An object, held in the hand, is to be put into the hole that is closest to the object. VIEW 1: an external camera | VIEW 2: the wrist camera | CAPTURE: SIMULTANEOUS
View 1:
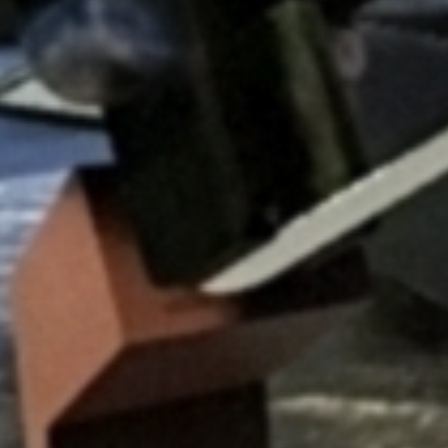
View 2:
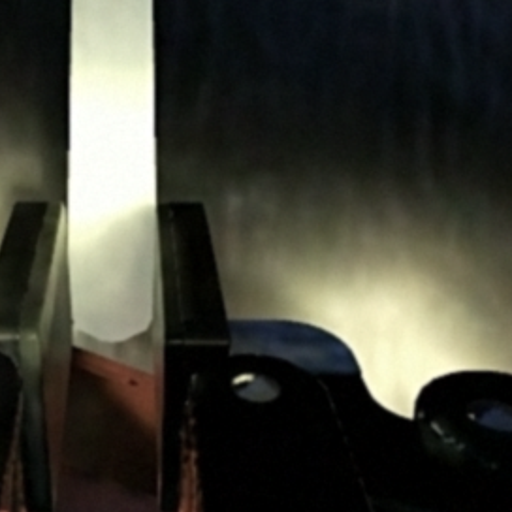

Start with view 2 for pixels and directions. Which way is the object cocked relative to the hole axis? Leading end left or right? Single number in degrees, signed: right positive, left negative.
+22.5
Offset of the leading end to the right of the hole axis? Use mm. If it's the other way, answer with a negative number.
0
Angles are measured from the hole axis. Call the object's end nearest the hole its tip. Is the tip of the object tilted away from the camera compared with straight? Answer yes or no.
yes
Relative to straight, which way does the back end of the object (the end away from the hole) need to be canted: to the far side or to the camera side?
Far side
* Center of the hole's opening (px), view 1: (206, 300)
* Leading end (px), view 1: (215, 287)
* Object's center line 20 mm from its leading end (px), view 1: (310, 232)
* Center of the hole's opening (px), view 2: (96, 369)
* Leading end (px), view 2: (113, 339)
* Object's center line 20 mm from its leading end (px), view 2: (110, 213)
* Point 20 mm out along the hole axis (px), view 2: (149, 254)
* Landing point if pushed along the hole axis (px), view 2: (98, 371)
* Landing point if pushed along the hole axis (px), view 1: (203, 299)
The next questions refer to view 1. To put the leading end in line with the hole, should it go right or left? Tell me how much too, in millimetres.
0 mm
